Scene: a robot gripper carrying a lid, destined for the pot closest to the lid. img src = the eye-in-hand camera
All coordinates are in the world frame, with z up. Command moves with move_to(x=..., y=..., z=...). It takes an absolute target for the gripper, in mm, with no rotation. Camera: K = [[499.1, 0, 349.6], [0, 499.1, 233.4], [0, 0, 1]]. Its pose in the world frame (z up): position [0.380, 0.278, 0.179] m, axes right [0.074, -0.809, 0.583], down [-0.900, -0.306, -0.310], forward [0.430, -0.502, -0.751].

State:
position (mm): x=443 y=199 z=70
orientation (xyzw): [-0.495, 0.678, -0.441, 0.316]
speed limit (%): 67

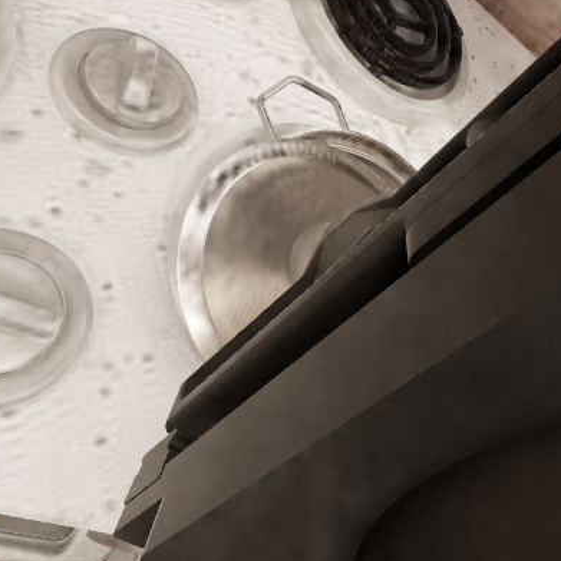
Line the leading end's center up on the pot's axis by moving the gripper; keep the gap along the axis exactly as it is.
move_to(x=455, y=182, z=70)
